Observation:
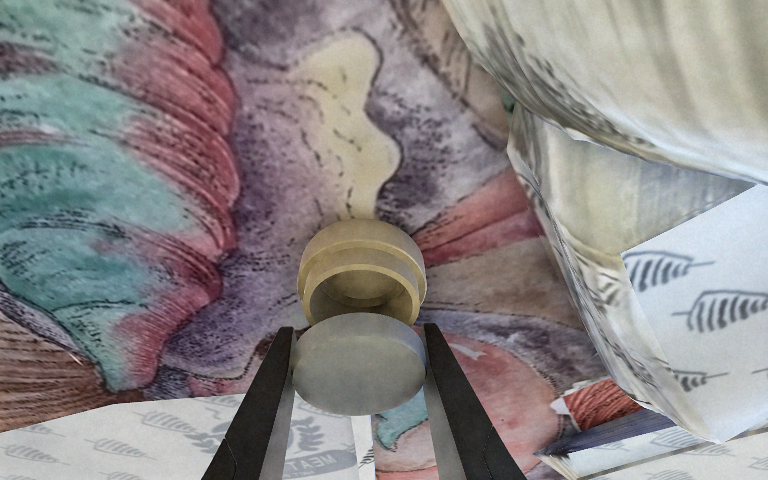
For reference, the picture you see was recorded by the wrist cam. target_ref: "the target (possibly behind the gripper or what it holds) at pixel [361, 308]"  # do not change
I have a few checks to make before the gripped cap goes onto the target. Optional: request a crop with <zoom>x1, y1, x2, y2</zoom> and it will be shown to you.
<zoom>230, 200, 500, 470</zoom>
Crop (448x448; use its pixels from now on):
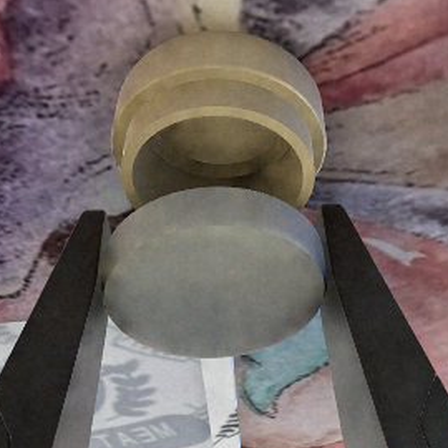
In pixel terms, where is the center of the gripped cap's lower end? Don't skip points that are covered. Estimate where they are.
[214, 259]
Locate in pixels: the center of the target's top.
[217, 179]
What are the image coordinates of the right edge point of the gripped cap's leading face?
[321, 258]
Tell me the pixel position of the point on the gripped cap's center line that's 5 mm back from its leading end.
[215, 283]
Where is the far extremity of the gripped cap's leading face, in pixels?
[212, 322]
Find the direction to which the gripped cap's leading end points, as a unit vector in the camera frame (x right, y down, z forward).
[-0.06, -0.61, 0.79]
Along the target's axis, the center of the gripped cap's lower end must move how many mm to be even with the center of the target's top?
4.4 mm
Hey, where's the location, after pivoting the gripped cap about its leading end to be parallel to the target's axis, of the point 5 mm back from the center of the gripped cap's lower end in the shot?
[213, 283]
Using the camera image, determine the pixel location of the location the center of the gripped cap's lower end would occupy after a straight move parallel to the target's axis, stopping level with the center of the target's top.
[215, 240]
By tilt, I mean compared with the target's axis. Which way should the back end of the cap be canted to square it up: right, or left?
It should be canted left.
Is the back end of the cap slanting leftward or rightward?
It slants rightward.
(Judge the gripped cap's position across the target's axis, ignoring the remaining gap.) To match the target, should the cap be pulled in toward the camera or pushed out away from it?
Pulled in
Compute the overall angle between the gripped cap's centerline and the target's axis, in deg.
3 deg
